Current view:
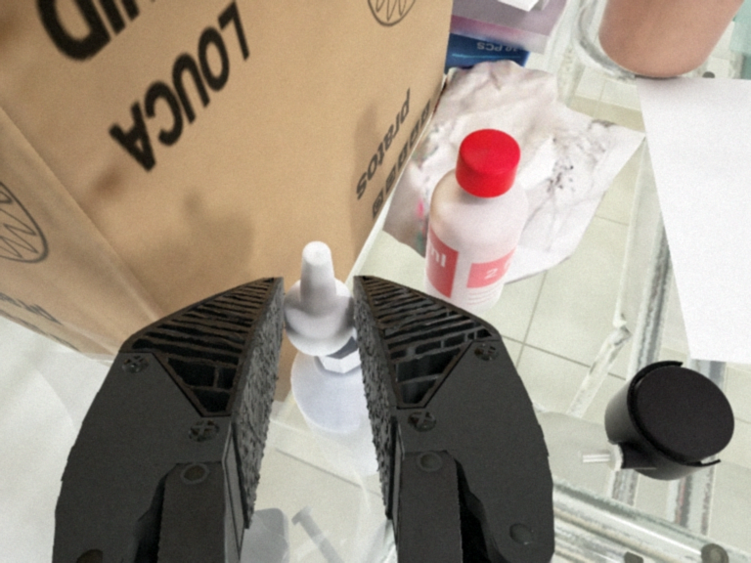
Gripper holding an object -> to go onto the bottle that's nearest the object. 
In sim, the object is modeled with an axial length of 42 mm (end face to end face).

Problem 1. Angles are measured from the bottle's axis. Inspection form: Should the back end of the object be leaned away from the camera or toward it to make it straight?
The back end should be leaned 5° away from the camera.

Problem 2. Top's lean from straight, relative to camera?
5° toward the camera.

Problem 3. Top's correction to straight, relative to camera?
5° away from the camera.

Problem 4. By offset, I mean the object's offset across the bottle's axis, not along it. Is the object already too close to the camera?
No

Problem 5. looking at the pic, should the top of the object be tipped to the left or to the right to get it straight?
left

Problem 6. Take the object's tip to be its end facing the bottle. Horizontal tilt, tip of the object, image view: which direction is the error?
Left

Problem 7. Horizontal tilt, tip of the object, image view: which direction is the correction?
Right

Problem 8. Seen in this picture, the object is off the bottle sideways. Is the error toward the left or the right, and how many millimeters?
Toward the left, 4.2 mm

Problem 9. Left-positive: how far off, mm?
4.2 mm

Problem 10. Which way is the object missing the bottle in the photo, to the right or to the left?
It's missing it to the left.
